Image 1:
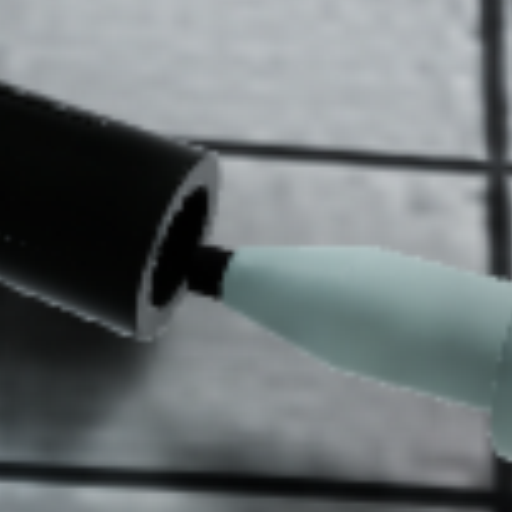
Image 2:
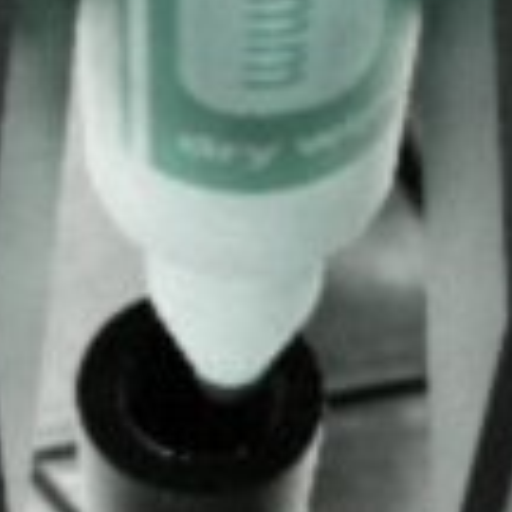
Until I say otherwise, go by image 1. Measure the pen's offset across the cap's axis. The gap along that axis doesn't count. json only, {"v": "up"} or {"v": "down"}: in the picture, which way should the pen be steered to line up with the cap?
{"v": "up"}
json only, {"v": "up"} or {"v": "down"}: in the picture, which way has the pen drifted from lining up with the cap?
{"v": "down"}
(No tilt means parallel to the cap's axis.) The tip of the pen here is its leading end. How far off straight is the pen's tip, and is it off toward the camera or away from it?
4.8°, away from the camera
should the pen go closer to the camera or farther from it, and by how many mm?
farther from the camera, 1 mm
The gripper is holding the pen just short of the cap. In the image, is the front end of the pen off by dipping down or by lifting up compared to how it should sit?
down
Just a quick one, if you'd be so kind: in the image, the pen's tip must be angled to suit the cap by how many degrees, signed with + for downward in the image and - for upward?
-5.7°
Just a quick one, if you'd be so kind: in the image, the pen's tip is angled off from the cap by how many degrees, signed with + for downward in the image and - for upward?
+5.7°
